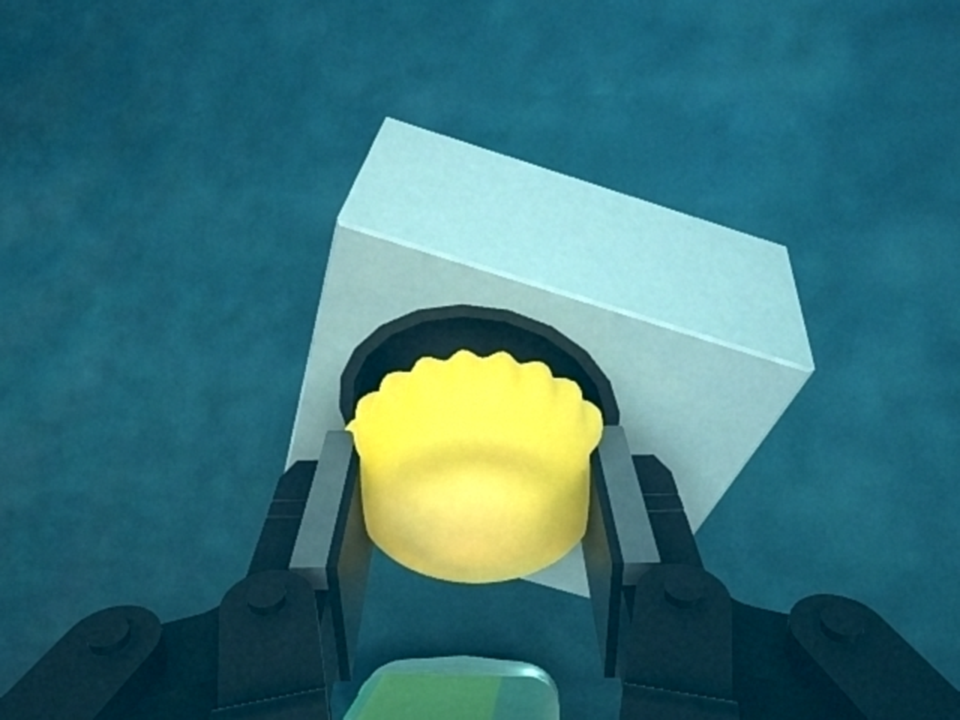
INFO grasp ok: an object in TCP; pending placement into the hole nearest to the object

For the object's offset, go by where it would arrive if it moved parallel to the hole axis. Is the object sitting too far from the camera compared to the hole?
No
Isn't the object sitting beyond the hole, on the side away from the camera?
No
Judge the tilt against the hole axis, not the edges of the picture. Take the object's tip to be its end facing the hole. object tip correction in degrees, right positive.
7
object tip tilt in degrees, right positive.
-7
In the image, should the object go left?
Yes
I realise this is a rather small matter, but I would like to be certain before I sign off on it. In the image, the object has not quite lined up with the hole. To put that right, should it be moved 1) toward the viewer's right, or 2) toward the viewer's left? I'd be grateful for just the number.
2
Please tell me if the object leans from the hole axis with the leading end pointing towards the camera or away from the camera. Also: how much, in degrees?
1 degree away
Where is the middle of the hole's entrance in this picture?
(477, 418)
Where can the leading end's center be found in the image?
(476, 440)
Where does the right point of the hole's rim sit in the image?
(602, 442)
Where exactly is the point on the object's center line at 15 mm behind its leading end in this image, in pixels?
(476, 504)
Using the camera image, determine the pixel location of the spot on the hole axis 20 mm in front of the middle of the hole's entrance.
(461, 499)
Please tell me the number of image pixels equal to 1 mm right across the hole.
5.3
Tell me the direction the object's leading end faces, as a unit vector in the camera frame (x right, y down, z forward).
[0.00, -0.64, 0.76]
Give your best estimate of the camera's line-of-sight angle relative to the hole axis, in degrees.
45
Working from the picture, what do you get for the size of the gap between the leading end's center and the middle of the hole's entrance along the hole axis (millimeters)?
7.6
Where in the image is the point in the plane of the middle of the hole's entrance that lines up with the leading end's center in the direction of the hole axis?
(481, 411)
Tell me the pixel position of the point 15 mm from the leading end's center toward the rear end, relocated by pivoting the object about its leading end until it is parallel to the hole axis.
(464, 503)
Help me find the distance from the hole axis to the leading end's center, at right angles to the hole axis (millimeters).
2.2
